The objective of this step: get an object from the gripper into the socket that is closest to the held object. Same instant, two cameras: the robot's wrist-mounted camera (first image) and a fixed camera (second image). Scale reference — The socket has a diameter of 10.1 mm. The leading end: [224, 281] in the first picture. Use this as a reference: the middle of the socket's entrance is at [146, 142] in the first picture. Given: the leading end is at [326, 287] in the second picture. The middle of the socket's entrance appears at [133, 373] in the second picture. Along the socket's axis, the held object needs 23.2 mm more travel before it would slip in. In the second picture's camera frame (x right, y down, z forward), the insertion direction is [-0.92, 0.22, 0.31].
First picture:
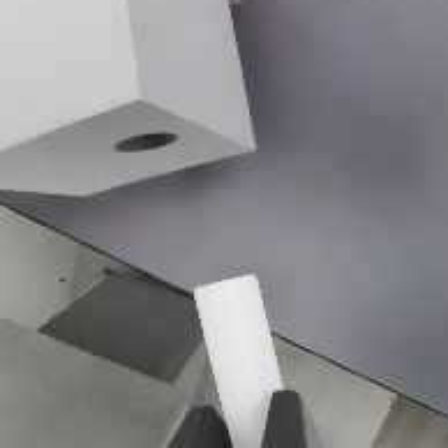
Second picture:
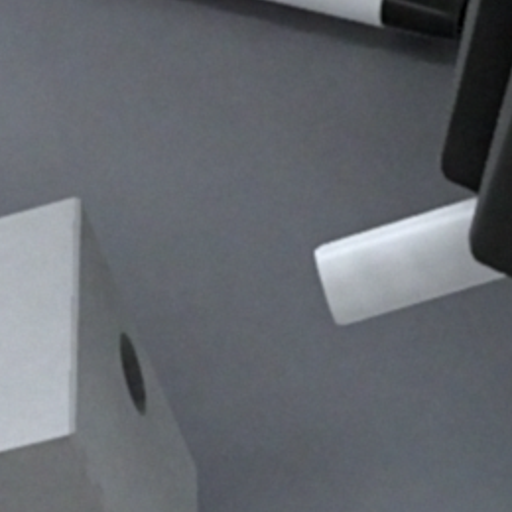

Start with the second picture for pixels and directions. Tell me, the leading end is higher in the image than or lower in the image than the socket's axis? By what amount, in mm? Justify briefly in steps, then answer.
Leading end at [326, 287], socket at [133, 373]
Gap along the axis ≈ 23.2 mm
Pushed straight in, it lands at [136, 336]
Its miss has a component of 35.6 px up in the image
Scale that way ≈ 8.45 px/mm
Offset = 35.6 / 8.45 = 4.2 mm
=> higher, 4.2 mm
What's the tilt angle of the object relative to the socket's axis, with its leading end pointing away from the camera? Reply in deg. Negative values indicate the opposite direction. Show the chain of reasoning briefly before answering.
If it were straight, the object would be seen about 84° from end-on
It's seen about 86° from end-on
Its back end leans 86 - 84 = 2° farther from the camera, so its leading end points closer to the camera
=> -2
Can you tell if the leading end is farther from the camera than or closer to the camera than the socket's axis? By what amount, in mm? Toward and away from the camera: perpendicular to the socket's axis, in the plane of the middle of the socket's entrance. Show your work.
The second picture: leading end at [326, 287], socket at [133, 373]
The first picture: leading end at [224, 281], socket at [146, 142]
Let g be the gap along the axis, d the offset away from the second picture's camera, and s the offset downward in the second picture
s ≈ -4.2 mm
In the second picture it looks 24.2 mm out along the axis: 0.98 g + 0.2 d = 24.2
In the first picture it looks 7.9 mm across the axis (right is positive): 0.97 d - 0.24 s = 7.9
Solving: g = 23.2 mm, d = 7.1 mm
=> farther, 7.1 mm
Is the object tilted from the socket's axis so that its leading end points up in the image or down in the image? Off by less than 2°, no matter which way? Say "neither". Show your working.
Leading end at [326, 287]
10 mm back along its center line: [410, 261]
If it were straight, that would be at [411, 265]
The difference has a component of 4.1 px up in the image
At about 8.67 px/mm, that's 4.1 / 8.67 = 0.5 mm
Its back end leans asin(0.5 / 10) = 3° that way, so its leading end points down in the image
=> down
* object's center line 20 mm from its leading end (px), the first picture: [255, 411]
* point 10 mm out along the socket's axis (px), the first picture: [156, 205]
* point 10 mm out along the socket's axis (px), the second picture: [215, 352]
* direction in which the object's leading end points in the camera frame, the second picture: [-0.92, 0.27, 0.27]
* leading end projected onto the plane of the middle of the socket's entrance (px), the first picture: [197, 130]
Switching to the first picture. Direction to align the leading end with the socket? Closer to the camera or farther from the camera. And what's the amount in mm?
farther, 2.1 mm
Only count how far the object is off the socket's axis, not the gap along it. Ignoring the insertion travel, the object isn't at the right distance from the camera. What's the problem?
It's too close to the camera.
